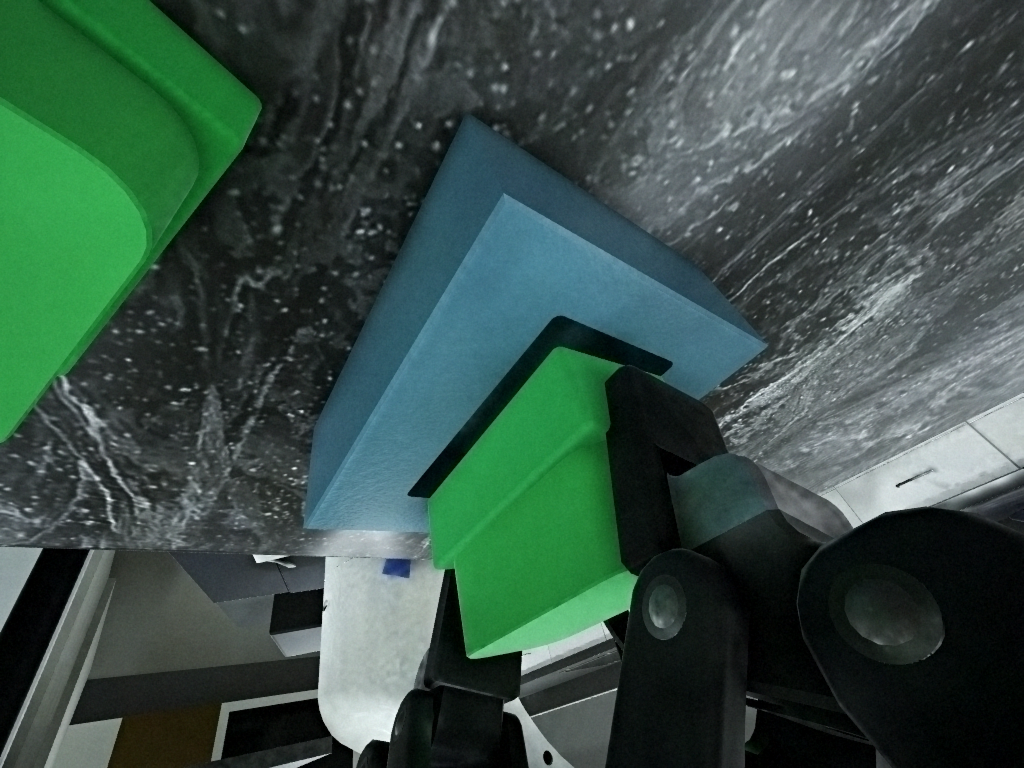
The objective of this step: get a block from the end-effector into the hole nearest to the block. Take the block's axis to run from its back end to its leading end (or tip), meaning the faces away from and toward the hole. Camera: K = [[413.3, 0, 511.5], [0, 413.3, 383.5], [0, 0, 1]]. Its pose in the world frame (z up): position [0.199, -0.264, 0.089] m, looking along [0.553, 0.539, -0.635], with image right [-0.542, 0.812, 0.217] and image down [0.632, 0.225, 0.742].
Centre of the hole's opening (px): [528, 435]
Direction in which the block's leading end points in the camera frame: [-0.22, -0.75, 0.62]
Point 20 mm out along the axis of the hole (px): [551, 512]
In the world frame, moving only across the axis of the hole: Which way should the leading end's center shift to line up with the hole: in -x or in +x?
-x
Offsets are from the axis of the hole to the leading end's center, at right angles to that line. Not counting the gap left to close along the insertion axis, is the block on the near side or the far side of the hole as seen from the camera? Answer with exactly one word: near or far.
far
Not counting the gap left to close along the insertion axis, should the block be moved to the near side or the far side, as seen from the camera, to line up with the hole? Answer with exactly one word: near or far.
near
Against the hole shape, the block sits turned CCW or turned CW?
CCW
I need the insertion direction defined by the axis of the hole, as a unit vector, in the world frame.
[0.00, 0.00, -1.00]
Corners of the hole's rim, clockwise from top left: [556, 313], [675, 363], [512, 504], [405, 496]
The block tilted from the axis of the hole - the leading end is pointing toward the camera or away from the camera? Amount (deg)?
1° toward
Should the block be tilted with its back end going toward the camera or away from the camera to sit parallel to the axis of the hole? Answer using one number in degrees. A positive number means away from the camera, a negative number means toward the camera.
-1
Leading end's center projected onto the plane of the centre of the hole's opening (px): [532, 442]
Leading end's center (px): [532, 445]
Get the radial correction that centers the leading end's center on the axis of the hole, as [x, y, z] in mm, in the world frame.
[-2.4, -3.0, 0.0]
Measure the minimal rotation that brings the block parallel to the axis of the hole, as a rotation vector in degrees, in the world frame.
[1, -1, 0]
